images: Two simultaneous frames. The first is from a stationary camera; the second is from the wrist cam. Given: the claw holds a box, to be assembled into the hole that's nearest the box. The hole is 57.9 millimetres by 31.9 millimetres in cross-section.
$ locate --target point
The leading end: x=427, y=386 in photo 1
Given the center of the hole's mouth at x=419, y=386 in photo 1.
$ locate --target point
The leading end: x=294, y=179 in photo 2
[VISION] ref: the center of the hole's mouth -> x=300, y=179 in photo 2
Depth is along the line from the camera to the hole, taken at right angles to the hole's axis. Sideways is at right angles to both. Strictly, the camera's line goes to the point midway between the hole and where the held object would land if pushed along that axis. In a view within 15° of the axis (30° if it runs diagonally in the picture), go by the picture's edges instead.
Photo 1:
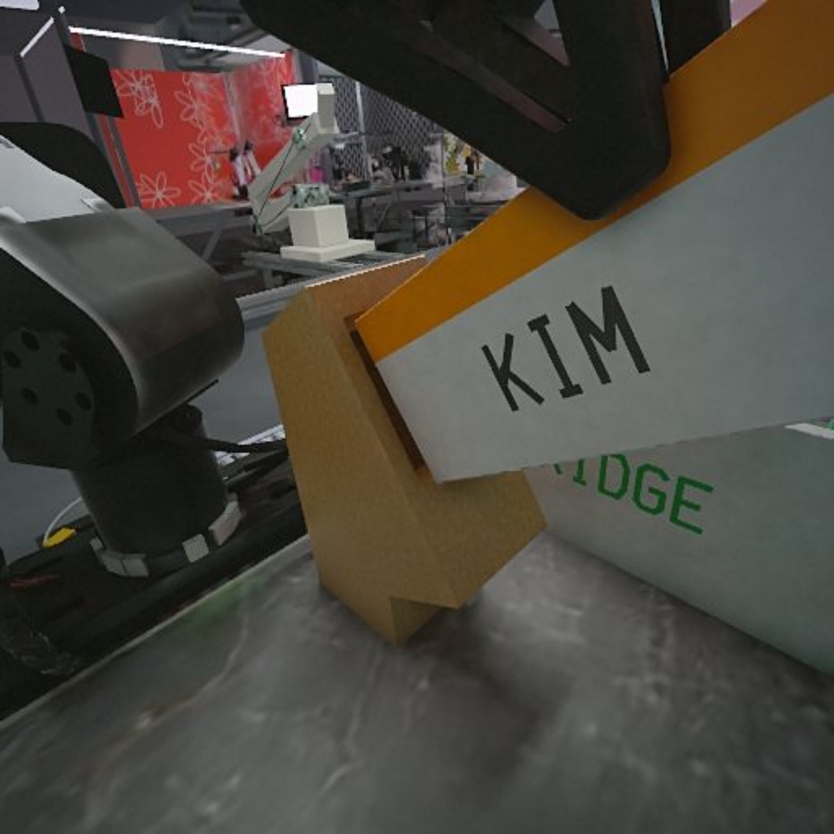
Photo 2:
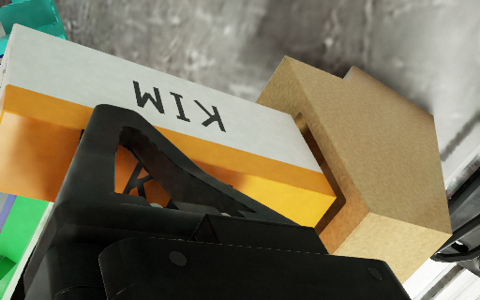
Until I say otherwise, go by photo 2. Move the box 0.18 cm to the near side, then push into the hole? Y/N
No. Roll the box 2.3° clockwise, as seen from its rear end. Then make that move, and slide it straight in.

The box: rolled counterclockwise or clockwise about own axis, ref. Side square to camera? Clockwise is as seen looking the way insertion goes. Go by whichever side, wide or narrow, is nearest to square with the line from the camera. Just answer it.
Clockwise

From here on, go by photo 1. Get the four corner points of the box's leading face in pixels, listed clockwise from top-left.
x=352, y=322, x=419, y=296, x=492, y=441, x=435, y=484

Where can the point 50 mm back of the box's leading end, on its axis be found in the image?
x=547, y=334

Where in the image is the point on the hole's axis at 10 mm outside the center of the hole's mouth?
x=437, y=378

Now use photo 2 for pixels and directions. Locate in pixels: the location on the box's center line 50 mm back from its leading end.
x=188, y=150

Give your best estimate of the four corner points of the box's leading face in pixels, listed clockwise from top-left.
x=291, y=114, x=338, y=197, x=297, y=252, x=259, y=164

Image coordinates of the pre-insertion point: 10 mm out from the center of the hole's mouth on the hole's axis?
x=281, y=174

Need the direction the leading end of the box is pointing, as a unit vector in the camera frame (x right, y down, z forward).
[0.85, 0.24, 0.46]

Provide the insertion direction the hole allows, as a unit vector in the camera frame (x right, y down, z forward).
[0.85, 0.25, 0.47]

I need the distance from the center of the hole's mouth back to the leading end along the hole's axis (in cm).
0.19 cm

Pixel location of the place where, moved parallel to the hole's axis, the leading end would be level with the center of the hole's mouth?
x=297, y=180

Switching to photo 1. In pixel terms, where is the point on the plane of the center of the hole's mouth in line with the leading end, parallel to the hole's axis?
x=424, y=388
